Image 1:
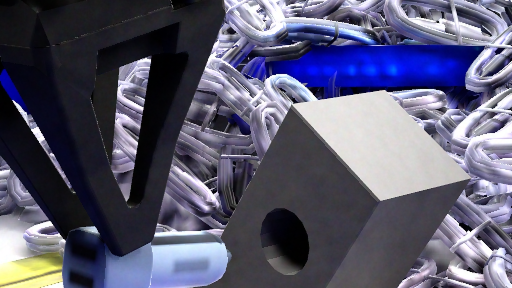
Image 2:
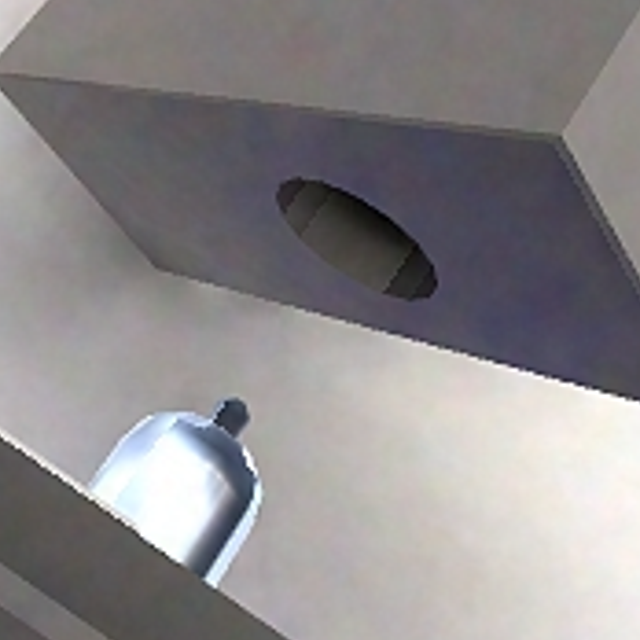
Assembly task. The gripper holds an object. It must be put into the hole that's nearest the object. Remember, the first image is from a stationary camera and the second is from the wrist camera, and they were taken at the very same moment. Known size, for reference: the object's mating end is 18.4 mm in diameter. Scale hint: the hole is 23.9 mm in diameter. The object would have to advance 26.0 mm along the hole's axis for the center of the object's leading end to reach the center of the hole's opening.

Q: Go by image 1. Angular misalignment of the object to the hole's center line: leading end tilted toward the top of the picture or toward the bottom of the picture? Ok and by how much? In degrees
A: 8° down
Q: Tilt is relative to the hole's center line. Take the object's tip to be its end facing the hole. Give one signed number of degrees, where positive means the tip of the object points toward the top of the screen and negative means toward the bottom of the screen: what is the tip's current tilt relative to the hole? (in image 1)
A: -8
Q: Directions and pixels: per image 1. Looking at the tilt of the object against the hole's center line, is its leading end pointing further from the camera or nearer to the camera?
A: further
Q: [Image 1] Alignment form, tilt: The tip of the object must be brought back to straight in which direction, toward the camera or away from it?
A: The tip must be brought back 2° toward the camera.
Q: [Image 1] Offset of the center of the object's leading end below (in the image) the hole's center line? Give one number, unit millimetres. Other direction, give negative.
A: 0.0
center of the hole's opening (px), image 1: (284,241)
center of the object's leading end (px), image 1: (229,256)
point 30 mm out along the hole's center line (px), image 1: (221,258)
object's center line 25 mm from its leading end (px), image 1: (173,260)
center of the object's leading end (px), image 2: (239,402)
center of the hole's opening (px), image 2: (354,240)
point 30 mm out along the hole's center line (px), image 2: (225,431)
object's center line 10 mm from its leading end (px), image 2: (196,468)
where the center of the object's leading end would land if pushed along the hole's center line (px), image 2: (351,238)
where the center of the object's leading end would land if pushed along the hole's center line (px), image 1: (283,241)
